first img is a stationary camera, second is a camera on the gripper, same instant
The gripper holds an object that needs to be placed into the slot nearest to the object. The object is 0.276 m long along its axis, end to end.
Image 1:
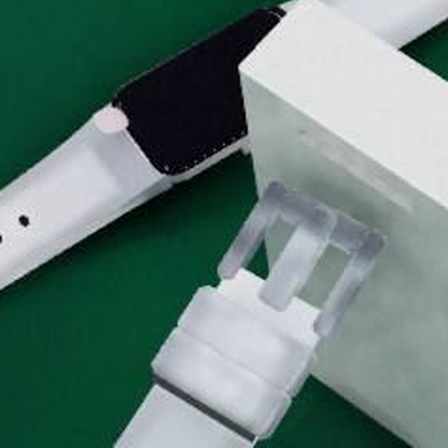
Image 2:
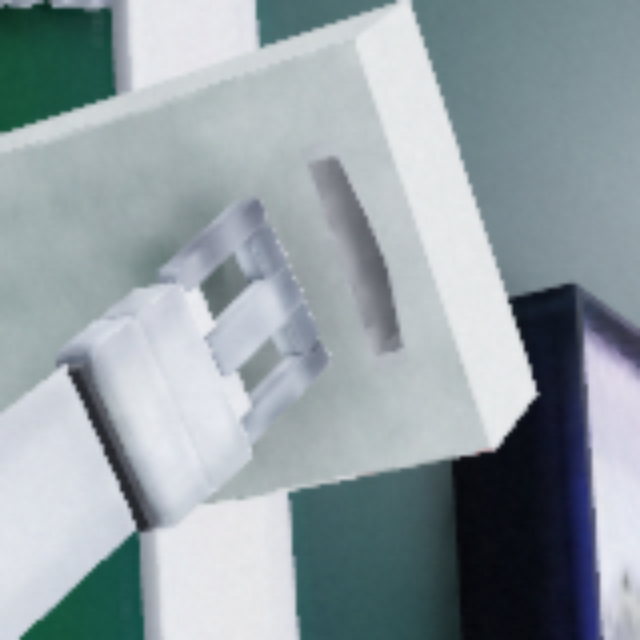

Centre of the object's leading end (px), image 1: (333, 206)
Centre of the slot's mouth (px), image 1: (353, 167)
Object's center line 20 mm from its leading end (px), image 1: (260, 316)
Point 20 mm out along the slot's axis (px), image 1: (268, 263)
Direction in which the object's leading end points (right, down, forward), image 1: [0.54, -0.81, 0.22]
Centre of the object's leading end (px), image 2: (293, 279)
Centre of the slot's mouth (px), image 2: (361, 255)
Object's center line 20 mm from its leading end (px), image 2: (192, 366)
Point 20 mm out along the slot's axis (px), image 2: (293, 321)
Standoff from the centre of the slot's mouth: 5 mm
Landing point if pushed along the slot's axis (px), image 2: (308, 265)
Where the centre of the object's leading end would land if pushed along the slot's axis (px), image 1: (352, 184)

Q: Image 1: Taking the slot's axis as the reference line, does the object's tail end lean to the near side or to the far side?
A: Far side

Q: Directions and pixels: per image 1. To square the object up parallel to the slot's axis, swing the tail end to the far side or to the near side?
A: Near side

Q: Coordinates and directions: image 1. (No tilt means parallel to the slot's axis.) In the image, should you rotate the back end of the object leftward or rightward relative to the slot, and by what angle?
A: Leftward, 8°

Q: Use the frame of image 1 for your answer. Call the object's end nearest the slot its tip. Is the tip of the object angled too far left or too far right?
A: Too far left

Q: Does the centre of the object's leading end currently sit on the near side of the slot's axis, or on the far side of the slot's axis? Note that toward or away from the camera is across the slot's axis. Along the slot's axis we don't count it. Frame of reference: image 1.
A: Far side

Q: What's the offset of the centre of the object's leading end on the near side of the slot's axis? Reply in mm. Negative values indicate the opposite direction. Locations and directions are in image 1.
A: -6
